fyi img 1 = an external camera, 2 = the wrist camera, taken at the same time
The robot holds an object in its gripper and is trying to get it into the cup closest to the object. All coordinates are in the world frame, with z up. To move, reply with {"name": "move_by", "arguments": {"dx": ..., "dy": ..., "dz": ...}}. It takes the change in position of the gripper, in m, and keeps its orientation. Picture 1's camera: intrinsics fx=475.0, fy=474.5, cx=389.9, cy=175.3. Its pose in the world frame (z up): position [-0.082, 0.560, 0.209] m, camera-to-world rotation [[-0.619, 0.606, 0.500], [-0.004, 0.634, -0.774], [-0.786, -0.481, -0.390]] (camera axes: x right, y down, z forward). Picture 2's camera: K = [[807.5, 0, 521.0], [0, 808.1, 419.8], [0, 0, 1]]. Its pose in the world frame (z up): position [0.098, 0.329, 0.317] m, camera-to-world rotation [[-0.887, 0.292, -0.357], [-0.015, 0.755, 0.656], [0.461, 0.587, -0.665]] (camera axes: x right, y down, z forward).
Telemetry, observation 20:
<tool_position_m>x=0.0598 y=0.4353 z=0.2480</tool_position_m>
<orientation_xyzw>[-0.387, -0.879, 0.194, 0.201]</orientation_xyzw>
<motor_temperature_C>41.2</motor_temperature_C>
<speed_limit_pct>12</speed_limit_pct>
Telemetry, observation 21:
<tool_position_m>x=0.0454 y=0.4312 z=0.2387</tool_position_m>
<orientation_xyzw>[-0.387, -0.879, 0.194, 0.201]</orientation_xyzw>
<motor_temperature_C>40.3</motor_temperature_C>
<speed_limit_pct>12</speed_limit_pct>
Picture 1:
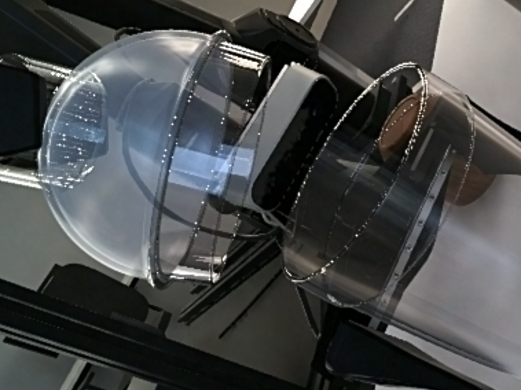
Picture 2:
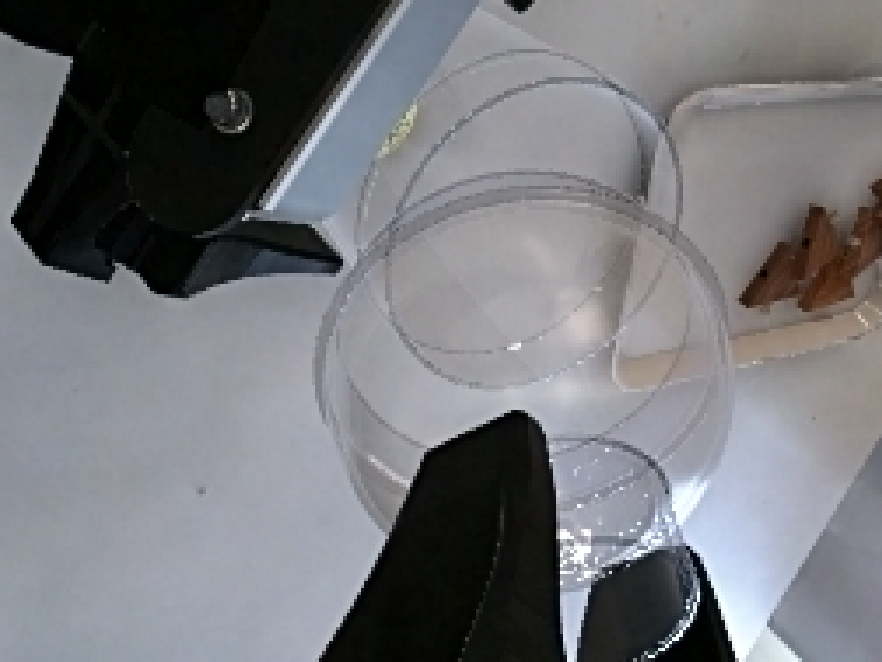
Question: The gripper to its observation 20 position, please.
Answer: {"name": "move_by", "arguments": {"dx": 0.0144, "dy": 0.0041, "dz": 0.0093}}
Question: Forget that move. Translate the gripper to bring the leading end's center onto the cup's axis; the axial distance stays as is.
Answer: {"name": "move_by", "arguments": {"dx": -0.0216, "dy": -0.0025, "dz": 0.0000}}
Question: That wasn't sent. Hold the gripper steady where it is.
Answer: {"name": "move_by", "arguments": {"dx": 0.0000, "dy": 0.0000, "dz": 0.0000}}
